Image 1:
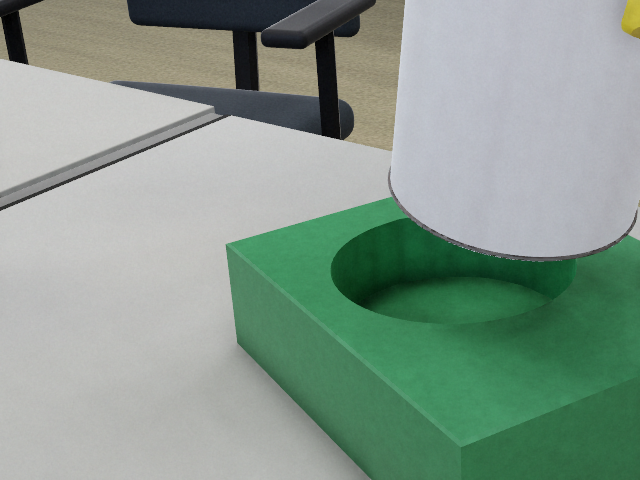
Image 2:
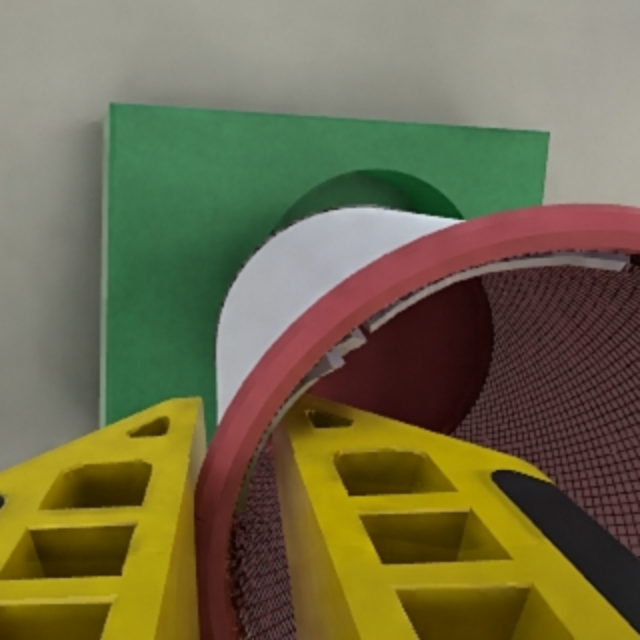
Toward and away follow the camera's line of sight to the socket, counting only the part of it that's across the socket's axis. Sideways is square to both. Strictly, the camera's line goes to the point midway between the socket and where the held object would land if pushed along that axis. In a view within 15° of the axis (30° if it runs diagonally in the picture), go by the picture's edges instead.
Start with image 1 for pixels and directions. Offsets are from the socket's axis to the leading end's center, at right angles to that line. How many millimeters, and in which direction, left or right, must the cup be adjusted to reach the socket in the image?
19.6 mm, left
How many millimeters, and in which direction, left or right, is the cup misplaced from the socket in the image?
19.6 mm, right
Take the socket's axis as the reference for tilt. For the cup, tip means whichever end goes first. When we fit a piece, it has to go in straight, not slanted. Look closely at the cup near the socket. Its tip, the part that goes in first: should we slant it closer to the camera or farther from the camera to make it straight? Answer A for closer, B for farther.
A
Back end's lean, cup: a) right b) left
a
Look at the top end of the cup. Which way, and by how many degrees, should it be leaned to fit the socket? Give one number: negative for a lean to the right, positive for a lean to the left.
+9°
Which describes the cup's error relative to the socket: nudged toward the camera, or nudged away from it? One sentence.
It's nudged toward the camera.
